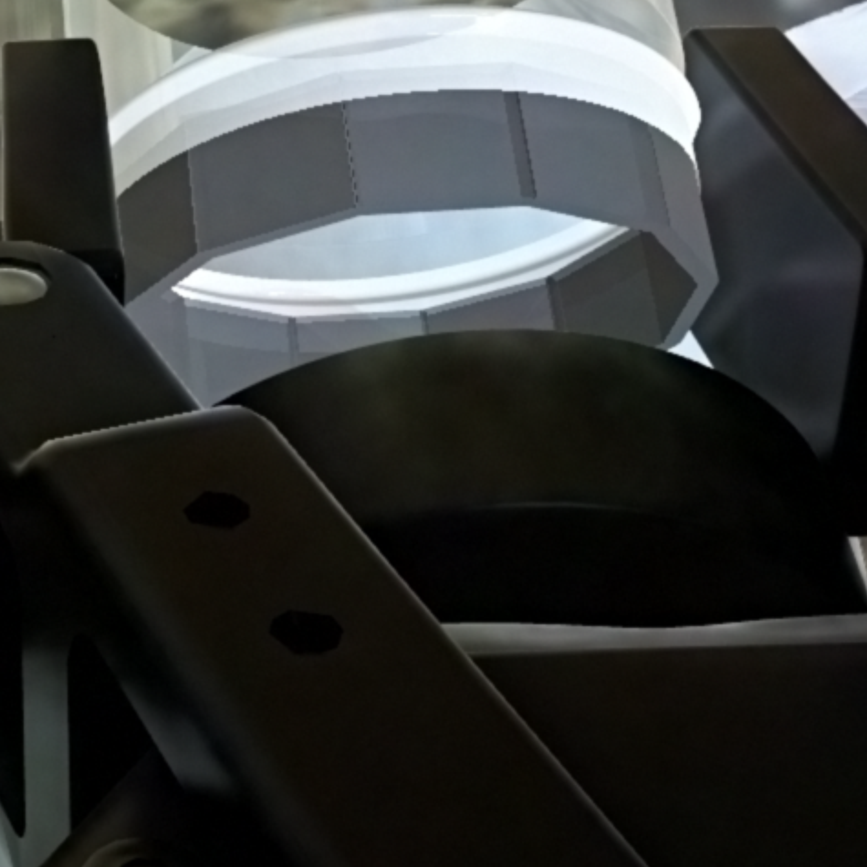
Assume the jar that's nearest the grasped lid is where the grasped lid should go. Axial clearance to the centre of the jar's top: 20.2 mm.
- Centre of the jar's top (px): [403, 333]
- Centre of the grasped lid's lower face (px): [447, 583]
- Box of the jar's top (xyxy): [108, 201, 710, 437]
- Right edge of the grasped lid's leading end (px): [835, 524]
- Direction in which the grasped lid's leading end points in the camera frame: [-0.02, -0.67, 0.75]
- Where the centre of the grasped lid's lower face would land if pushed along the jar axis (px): [403, 306]
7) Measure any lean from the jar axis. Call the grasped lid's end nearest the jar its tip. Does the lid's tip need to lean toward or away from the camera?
It needs to lean toward the camera.
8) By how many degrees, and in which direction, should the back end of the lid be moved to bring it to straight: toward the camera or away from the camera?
20°, away from the camera
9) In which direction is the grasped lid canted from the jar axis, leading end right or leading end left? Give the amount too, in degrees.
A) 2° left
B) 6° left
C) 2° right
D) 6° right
A
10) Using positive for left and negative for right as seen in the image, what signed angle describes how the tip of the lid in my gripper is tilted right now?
2°
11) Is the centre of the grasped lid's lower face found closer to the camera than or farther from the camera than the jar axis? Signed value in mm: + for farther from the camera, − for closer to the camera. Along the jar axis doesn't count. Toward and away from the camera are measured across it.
-5.1
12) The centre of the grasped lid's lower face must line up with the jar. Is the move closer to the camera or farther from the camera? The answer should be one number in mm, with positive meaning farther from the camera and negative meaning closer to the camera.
5.1
